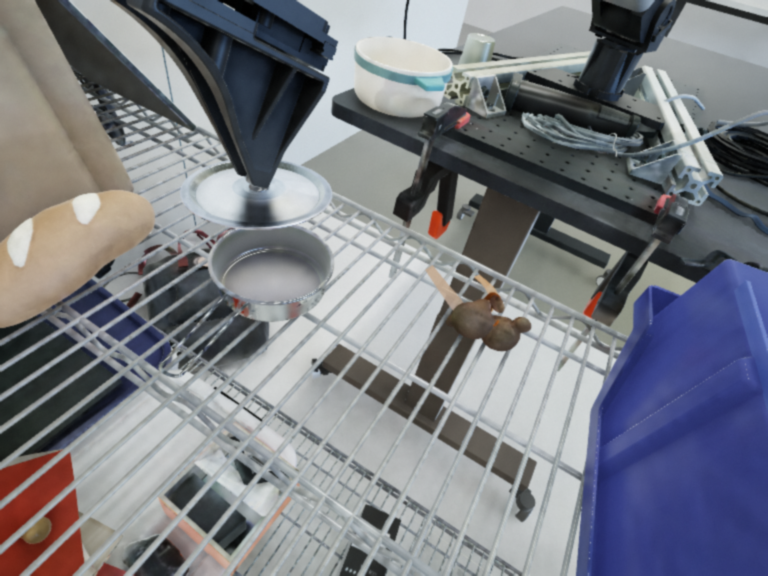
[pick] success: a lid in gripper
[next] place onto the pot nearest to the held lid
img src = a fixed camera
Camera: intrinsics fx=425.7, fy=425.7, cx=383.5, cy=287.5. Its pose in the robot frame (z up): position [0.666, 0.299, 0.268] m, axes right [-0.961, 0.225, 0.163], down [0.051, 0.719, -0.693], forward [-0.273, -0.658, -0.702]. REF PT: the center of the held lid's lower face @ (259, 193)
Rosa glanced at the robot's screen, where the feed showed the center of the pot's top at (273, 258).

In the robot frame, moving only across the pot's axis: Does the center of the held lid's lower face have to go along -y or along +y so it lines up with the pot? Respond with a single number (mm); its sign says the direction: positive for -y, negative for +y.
3.1

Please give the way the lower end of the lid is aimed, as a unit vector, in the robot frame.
[-0.01, 0.10, -0.99]

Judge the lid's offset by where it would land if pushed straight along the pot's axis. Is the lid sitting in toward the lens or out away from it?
in

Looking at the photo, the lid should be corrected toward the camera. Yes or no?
No

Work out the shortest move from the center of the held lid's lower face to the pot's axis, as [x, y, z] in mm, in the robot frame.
[-8.1, -3.1, 0.0]

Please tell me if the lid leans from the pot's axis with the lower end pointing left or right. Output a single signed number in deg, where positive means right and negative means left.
1

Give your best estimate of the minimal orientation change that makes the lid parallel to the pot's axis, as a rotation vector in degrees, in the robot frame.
[-6, -1, 0]

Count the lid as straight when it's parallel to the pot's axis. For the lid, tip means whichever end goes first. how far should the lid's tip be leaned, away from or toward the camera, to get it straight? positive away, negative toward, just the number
+6°

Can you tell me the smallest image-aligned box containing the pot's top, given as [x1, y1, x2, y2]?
[207, 220, 334, 303]

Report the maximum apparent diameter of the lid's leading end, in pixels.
129 px

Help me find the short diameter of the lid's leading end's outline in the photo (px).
60 px

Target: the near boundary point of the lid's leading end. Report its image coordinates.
(260, 227)

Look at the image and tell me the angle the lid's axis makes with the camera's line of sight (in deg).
62°

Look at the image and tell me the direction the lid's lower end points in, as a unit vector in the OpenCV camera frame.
[-0.13, 0.76, 0.64]

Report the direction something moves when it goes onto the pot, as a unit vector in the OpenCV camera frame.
[-0.16, 0.69, 0.70]

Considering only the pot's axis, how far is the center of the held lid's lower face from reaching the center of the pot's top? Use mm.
63.2 mm

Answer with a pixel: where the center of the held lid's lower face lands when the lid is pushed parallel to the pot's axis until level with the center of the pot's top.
(262, 261)

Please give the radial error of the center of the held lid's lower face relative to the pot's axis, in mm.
8.7 mm
